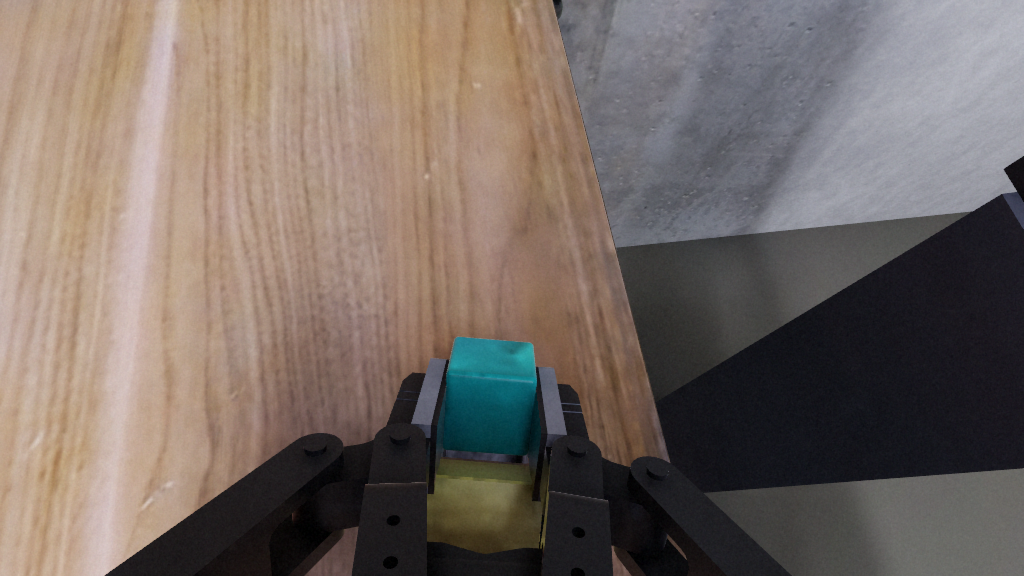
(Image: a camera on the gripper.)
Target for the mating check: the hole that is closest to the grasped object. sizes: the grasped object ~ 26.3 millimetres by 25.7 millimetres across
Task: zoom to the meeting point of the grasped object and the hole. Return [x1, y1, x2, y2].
[400, 320, 610, 530]
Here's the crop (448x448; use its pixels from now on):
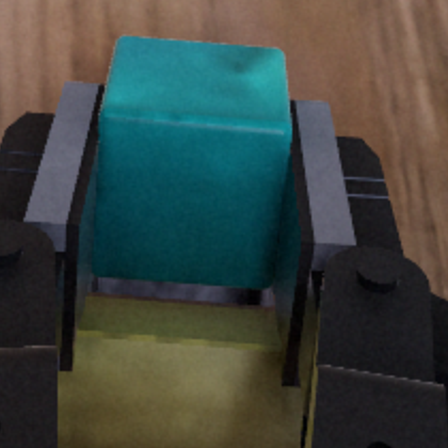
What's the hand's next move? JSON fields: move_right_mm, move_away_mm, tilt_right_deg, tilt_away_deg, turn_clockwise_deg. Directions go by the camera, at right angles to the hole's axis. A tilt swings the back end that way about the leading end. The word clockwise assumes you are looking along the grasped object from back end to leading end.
{"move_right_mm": -0.3, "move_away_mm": 2.8, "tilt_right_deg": 0, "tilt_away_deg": 21, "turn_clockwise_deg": 0}
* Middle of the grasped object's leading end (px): (184, 234)
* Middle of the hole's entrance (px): (179, 272)
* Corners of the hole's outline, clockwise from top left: (97, 243), (264, 257), (275, 307), (79, 291)
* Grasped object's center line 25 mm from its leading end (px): (197, 87)
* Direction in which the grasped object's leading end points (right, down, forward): [-0.09, 0.94, 0.33]
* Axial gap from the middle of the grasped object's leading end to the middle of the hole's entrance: 6.6 mm
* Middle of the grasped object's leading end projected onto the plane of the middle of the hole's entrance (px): (180, 278)
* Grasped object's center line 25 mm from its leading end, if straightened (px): (199, 70)
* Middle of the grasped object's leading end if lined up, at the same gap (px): (183, 229)
